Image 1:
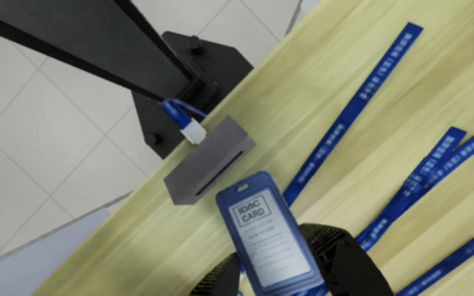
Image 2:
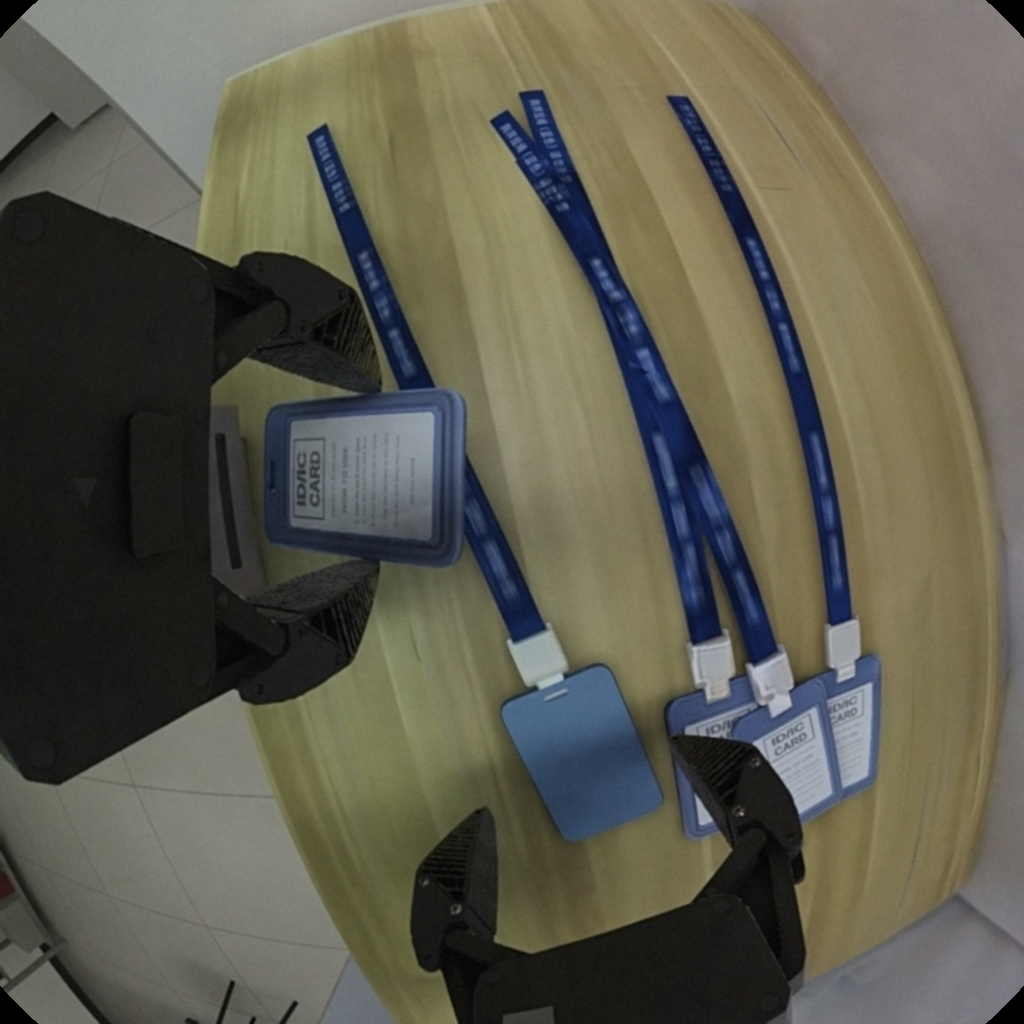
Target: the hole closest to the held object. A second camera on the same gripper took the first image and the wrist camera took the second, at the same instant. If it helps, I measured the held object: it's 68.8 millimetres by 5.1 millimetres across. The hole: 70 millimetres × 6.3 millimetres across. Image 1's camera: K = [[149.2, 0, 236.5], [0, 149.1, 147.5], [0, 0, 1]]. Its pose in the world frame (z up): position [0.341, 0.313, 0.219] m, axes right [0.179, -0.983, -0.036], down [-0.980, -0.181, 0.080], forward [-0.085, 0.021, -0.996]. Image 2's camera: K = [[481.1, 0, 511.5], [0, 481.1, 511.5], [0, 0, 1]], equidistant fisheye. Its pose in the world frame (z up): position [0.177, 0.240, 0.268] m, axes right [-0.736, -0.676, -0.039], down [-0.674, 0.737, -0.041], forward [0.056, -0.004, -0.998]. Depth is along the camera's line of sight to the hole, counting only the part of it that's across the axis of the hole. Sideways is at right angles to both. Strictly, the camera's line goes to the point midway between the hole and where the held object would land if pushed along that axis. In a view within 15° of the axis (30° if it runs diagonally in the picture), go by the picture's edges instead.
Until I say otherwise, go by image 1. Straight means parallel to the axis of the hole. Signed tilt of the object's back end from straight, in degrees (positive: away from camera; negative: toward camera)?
+17.0°
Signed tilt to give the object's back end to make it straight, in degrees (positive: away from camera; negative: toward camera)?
-17.0°
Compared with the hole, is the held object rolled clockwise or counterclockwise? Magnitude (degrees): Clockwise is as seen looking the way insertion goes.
1.0° counterclockwise
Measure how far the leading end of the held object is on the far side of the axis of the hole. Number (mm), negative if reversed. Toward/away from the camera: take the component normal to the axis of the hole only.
14
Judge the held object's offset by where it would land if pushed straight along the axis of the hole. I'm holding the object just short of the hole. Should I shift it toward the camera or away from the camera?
I should shift it toward the camera.
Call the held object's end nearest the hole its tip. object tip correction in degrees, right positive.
-11.3
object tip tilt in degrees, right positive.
11.3
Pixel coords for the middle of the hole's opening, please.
[219, 173]
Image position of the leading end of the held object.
[239, 181]
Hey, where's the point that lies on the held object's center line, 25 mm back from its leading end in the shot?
[249, 203]
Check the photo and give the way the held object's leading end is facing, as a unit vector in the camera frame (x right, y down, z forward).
[-0.44, -0.86, 0.26]
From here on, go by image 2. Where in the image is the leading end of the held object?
[265, 474]
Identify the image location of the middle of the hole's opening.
[226, 499]
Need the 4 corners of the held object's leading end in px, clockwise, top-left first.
[263, 413], [271, 414], [270, 534], [263, 535]
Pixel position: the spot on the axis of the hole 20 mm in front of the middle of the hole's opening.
[241, 490]
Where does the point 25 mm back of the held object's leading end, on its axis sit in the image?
[299, 475]
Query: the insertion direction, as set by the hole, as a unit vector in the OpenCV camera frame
[-0.81, 0.20, 0.55]
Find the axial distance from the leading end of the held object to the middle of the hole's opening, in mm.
15
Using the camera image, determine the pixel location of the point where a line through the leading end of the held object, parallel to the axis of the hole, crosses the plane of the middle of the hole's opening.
[253, 482]
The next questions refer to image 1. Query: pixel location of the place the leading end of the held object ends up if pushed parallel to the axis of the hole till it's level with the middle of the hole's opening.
[231, 171]
